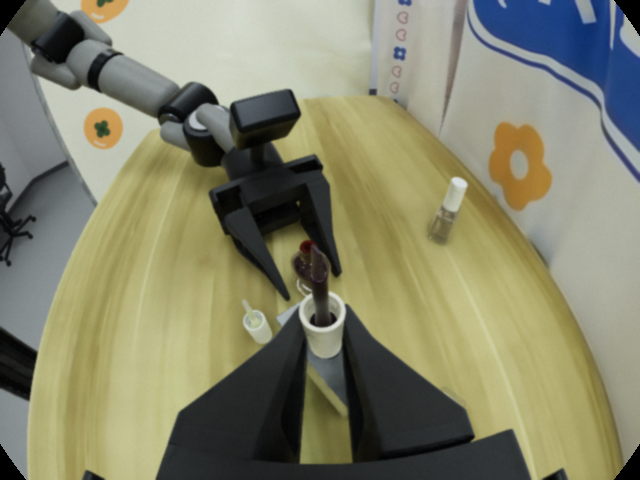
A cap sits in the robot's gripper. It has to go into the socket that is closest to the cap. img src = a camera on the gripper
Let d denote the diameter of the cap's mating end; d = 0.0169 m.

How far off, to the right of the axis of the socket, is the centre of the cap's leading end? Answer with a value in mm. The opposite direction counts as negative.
-0.5
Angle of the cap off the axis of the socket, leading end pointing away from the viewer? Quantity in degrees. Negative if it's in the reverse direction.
1.5
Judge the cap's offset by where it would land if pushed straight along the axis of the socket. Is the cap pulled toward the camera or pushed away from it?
pulled
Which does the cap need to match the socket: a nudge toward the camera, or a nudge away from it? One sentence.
It needs a nudge away from the camera.
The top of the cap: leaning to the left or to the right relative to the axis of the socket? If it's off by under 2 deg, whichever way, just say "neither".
neither
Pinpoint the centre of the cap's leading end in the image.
(325,343)
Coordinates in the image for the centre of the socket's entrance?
(326,343)
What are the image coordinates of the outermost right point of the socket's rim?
(343,343)
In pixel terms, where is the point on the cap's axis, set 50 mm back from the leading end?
(320,298)
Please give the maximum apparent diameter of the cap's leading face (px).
32 px
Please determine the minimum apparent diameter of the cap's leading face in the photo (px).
29 px
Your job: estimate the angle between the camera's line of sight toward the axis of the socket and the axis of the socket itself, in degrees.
18.8 deg
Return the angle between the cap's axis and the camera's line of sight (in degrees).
17.4 deg
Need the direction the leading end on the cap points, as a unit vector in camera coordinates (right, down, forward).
[0.05, 0.64, 0.76]
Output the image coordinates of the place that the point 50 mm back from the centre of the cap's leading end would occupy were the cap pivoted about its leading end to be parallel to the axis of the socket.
(323,295)
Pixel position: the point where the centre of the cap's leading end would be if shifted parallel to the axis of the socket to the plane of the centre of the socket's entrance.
(325,347)
